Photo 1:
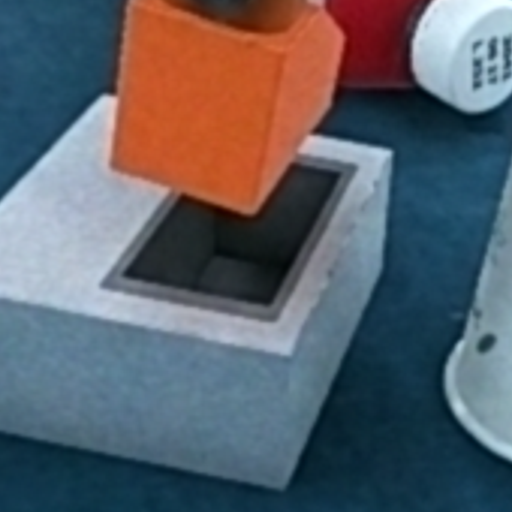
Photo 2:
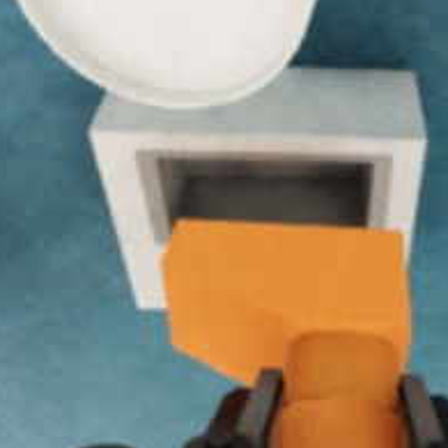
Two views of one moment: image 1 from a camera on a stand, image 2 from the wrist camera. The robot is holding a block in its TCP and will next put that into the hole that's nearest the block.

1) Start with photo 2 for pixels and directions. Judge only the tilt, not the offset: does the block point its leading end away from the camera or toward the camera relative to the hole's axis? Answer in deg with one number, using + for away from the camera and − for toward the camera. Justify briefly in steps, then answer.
If it were straight, the block would be seen about 48° from end-on
It's seen about 41° from end-on
Its tail end leans 48 - 41 = 7° toward the camera, so its leading end points away from the camera
Answer: 7
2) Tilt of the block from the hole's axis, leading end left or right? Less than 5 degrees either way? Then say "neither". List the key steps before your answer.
Leading end at [290, 268]
30 mm back along its center line: [279, 344]
If it were straight, that would be at [285, 354]
The difference has a component of 6.9 px left
At about 3.89 px/mm, that's 6.9 / 3.89 = 1.8 mm
Its tail end leans asin(1.8 / 30) = 3° that way, so its leading end points right
Answer: neither
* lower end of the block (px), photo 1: [228, 133]
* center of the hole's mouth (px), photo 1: [240, 220]
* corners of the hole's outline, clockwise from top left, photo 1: [215, 147], [343, 172], [270, 307], [119, 276]
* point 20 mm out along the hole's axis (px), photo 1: [241, 148]
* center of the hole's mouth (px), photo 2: [267, 202]
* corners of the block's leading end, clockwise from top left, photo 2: [176, 218], [403, 229], [393, 312], [187, 302]
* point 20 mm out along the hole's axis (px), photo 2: [263, 247]
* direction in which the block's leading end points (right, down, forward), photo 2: [0.01, -0.56, 0.83]
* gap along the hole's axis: 27.9 mm
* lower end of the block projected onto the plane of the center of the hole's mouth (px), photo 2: [294, 204]
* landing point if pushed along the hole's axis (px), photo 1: [227, 237]
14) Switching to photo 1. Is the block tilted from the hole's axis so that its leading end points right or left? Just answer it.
left
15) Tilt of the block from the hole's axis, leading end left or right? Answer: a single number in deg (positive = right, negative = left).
-8
